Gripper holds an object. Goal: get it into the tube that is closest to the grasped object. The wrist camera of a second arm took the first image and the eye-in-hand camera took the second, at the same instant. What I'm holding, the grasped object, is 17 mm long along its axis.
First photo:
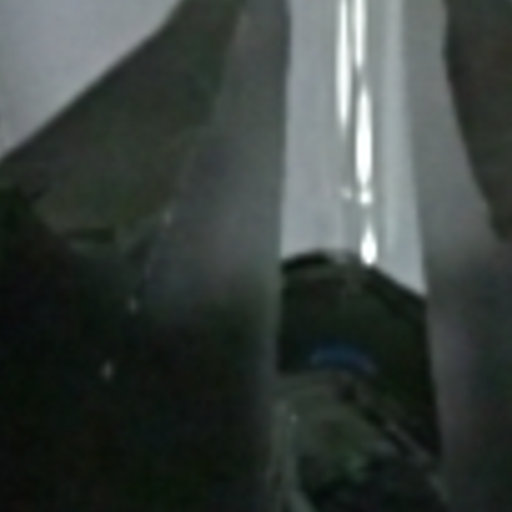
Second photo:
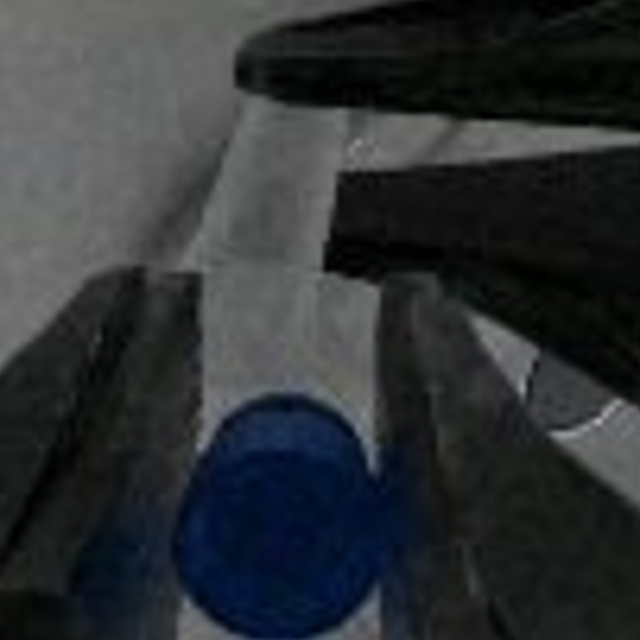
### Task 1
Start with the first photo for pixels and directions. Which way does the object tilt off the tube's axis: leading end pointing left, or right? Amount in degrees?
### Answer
Hard to tell from this view: somewhere between 14° left and 14° right. A closer look or another angle would help.
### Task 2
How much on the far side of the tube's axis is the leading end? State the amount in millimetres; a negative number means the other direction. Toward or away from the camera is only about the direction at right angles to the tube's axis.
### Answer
-6.5
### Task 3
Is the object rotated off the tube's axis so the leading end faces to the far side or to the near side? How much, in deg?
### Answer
Unclear from this view: somewhere between 9° to the near side and 19° to the far side. A closer look or another angle would help.
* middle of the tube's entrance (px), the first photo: [357, 228]
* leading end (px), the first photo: [341, 372]
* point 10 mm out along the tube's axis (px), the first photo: [358, 265]
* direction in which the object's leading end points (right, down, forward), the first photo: [0.12, -0.71, -0.69]
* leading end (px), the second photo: [286, 462]
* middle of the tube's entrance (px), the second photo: [238, 324]
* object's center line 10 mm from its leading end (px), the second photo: [281, 511]
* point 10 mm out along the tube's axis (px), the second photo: [225, 372]
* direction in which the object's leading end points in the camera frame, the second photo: [0.04, -0.06, 1.00]
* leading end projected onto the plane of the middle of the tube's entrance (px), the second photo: [318, 295]
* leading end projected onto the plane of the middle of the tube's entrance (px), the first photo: [335, 269]
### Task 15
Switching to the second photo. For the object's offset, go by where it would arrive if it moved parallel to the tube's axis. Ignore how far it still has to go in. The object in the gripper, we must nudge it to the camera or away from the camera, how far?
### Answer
Away from the camera, 4.2 mm.
